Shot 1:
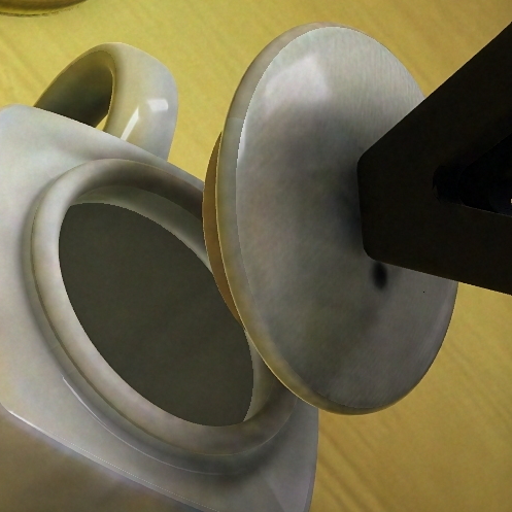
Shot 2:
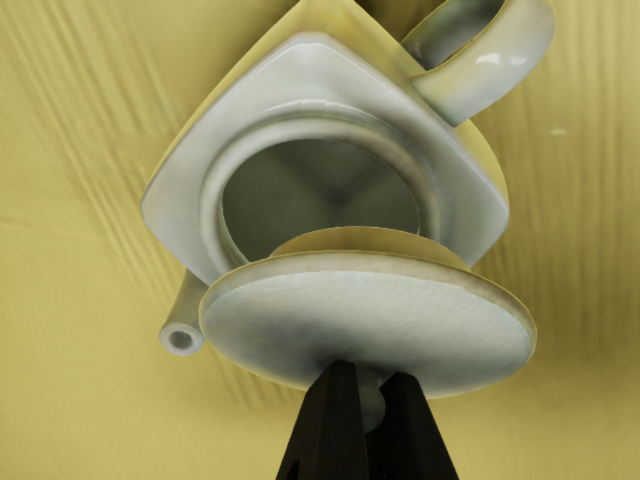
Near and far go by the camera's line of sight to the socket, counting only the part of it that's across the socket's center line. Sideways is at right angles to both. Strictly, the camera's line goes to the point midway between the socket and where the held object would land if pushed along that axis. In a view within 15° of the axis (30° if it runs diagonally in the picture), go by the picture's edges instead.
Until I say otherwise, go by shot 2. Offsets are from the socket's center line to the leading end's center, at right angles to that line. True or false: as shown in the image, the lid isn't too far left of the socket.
True
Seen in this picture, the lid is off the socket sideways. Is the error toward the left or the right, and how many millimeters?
Toward the right, 10 mm
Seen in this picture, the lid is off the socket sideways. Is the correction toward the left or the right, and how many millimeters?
Toward the left, 10 mm
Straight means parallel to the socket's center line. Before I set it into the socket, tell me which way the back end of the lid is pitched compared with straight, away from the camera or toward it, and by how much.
Away from the camera by 25°
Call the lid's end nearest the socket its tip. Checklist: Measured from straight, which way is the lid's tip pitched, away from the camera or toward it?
The tip is pitched 25° toward the camera.
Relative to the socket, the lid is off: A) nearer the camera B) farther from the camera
A
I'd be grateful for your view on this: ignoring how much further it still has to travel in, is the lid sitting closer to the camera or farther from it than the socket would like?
closer
